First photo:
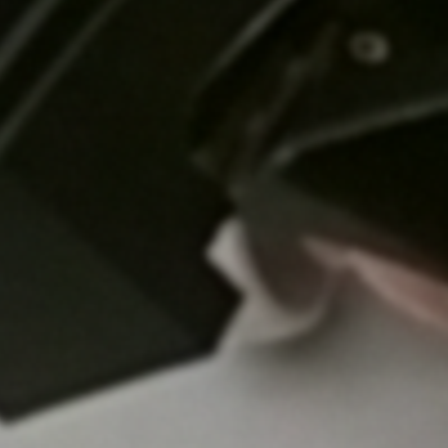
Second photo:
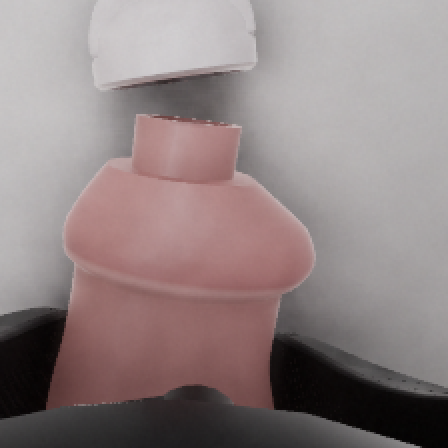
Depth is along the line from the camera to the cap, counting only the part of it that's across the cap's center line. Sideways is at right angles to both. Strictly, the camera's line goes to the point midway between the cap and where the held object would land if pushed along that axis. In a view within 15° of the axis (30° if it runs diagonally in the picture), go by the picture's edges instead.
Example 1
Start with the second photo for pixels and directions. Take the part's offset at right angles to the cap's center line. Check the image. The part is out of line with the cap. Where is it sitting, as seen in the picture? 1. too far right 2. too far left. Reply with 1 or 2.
1
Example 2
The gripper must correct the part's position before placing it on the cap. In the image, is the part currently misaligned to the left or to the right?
To the right
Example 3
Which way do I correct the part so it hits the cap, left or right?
left
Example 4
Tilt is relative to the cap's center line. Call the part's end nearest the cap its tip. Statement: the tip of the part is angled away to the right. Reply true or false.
true
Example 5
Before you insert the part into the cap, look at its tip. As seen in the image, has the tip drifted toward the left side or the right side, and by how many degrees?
The right side, 14 degrees
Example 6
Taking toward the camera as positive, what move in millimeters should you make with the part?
-1.6 mm
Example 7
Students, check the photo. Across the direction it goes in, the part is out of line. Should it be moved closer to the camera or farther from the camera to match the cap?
Farther
